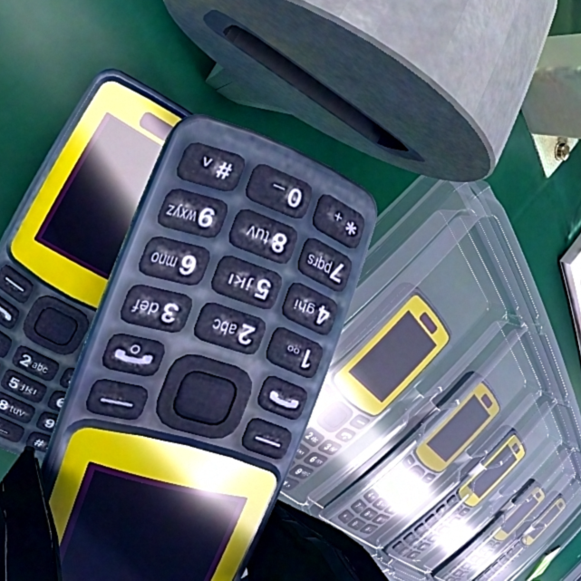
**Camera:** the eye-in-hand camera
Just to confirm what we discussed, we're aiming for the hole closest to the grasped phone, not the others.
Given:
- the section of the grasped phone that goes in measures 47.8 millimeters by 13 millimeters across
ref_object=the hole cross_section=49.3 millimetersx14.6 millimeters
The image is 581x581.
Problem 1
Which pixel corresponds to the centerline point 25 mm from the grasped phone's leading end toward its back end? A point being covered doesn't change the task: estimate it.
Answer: (245, 261)
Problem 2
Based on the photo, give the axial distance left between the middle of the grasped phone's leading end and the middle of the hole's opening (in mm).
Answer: 14.3
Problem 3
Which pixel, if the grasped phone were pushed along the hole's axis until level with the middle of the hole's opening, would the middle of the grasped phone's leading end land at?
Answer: (318, 92)
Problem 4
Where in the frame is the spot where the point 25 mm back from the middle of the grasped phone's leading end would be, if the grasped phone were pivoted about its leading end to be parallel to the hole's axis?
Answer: (225, 251)
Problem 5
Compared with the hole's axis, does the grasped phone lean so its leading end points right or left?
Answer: left
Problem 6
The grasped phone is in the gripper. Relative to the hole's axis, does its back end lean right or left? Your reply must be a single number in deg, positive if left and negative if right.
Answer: -10
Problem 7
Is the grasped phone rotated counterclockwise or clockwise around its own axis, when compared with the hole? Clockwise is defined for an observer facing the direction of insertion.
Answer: counterclockwise
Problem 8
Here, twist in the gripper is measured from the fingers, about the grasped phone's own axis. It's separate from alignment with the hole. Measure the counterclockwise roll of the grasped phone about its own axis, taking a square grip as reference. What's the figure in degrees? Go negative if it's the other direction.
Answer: 9
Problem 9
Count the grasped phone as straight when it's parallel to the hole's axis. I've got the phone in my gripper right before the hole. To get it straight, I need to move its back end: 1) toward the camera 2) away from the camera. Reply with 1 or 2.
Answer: 2
